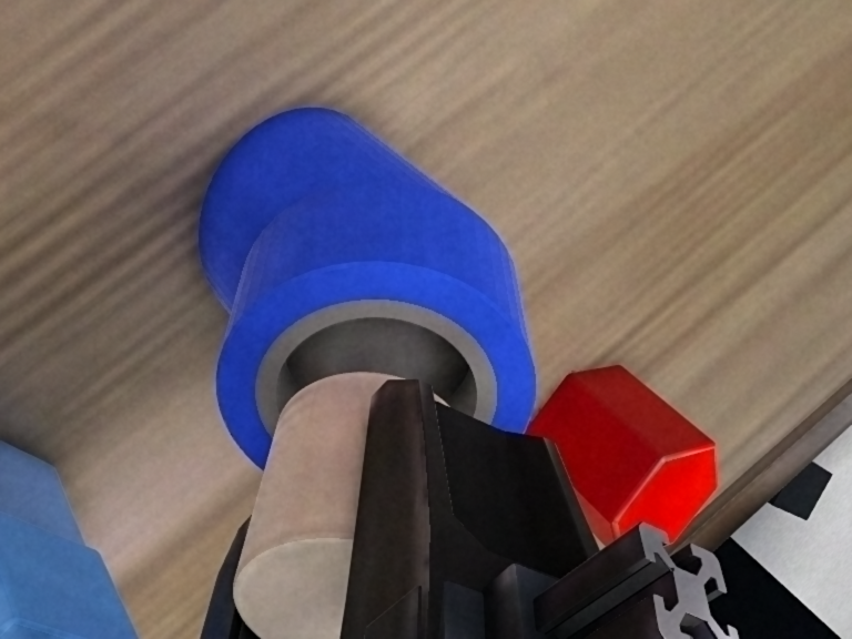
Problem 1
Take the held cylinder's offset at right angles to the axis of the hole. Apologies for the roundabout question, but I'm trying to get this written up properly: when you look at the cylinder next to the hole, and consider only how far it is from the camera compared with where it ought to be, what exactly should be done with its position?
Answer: Move it closer to the camera

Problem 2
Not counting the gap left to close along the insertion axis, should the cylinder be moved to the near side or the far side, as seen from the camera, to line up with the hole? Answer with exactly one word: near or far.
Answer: near

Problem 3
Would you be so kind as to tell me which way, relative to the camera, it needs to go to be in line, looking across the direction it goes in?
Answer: Toward the camera

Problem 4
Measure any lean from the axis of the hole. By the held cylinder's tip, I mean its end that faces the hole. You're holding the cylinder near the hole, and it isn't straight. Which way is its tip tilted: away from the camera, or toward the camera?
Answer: toward

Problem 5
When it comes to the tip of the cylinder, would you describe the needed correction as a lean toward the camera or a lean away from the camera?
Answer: Away

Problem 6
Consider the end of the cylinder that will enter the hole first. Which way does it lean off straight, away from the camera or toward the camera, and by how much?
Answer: Toward the camera, 3.9°

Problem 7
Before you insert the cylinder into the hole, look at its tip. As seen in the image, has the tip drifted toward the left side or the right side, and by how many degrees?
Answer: The right side, 5.0 degrees

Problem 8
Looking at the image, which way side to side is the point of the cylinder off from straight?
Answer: Right

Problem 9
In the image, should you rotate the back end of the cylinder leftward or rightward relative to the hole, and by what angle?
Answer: Rightward, 5.0°
